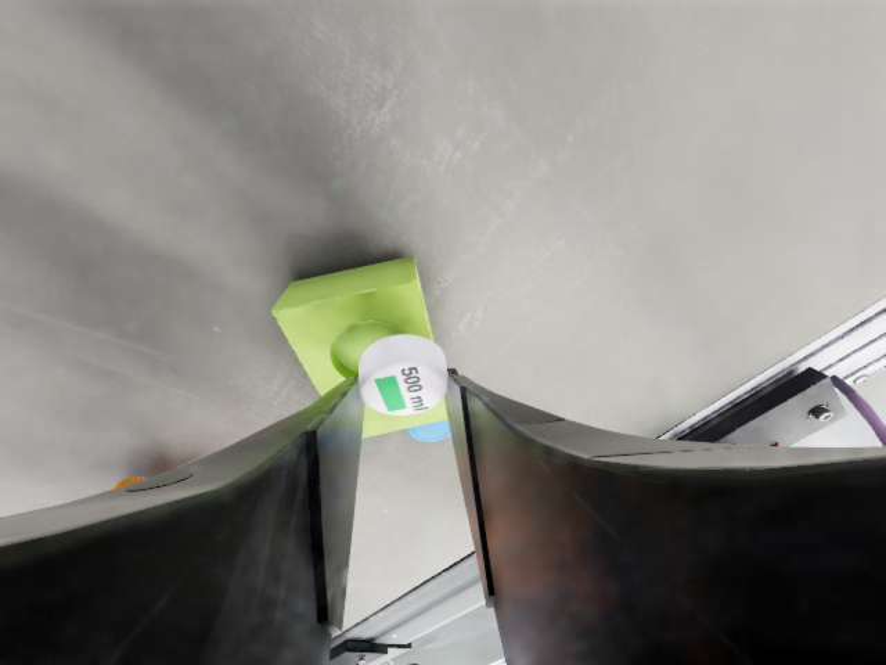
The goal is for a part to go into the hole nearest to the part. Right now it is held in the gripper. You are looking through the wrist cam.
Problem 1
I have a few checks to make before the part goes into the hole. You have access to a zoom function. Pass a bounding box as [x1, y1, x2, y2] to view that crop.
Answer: [290, 200, 560, 470]
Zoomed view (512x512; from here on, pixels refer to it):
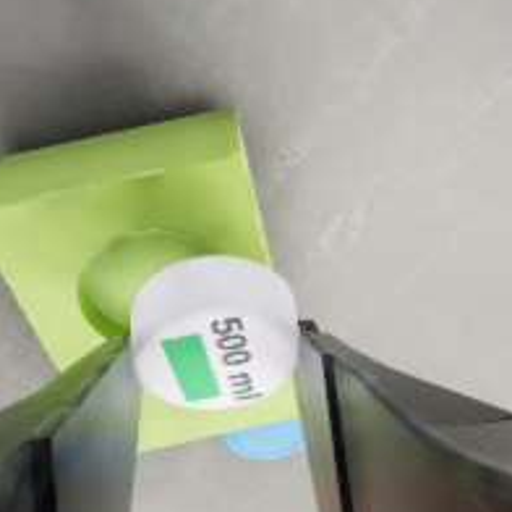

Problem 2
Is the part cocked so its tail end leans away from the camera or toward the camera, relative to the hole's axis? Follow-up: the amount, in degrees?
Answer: Away, 8°

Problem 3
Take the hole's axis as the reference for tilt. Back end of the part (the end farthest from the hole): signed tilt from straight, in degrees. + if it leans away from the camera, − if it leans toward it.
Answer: 8°

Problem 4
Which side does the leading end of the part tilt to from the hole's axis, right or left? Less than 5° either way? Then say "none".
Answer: none

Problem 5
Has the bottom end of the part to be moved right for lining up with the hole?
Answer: No

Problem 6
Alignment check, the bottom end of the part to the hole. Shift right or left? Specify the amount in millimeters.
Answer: Left, 12.1 mm

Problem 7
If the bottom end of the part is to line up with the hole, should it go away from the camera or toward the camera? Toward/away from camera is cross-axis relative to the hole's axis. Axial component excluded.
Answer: Away

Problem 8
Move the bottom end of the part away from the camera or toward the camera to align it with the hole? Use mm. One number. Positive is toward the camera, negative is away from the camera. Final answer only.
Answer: -7.4
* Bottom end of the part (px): [215, 315]
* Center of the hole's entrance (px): [158, 296]
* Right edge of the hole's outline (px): [236, 297]
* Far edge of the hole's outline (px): [158, 353]
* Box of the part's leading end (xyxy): [131, 255, 294, 365]
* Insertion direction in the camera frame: [-0.13, -0.55, 0.83]
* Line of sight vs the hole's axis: 38°
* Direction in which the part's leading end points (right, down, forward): [-0.13, -0.66, 0.74]
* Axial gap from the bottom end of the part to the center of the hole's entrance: 15.5 mm
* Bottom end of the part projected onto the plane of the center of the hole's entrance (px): [213, 271]
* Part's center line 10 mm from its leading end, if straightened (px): [216, 350]
